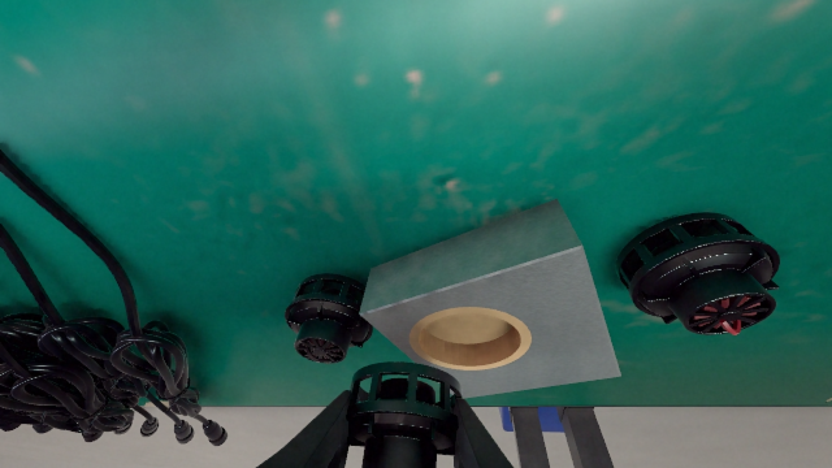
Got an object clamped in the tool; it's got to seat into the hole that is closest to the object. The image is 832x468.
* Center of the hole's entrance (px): (468, 342)
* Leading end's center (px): (406, 386)
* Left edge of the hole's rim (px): (418, 340)
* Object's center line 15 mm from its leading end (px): (401, 436)
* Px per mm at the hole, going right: 2.6
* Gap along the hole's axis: 17.1 mm
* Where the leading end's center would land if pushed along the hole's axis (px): (410, 341)

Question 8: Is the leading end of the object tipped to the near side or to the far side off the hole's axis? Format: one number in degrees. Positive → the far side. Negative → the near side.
-1
